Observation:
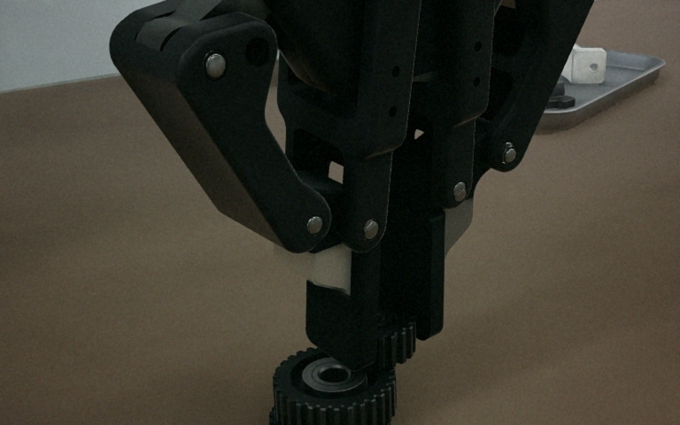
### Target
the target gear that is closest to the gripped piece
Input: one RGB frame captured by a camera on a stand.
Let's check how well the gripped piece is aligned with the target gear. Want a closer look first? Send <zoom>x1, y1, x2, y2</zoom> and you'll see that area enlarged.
<zoom>220, 115, 530, 425</zoom>
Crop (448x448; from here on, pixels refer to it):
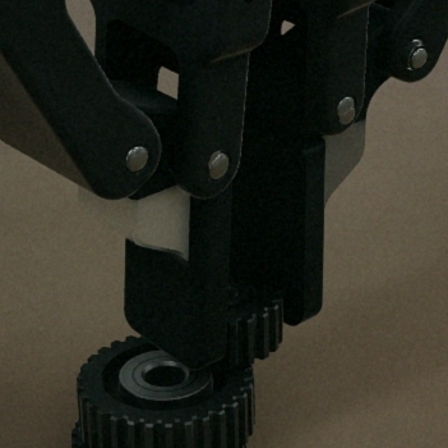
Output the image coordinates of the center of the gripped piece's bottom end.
(224, 337)
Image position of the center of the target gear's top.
(164, 373)
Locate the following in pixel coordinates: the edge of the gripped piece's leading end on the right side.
(283, 335)
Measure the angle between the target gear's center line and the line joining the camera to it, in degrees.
58°
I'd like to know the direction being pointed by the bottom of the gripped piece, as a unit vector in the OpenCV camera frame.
[0.03, 0.92, 0.39]
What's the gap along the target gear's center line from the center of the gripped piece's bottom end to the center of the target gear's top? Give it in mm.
1 mm
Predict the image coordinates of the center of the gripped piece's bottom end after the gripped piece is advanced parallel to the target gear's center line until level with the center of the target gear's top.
(224, 339)
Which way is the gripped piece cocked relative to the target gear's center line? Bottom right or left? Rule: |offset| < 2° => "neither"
neither
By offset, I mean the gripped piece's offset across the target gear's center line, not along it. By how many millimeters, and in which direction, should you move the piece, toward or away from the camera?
11 mm toward the camera
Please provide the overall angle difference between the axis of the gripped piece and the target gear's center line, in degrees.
1°
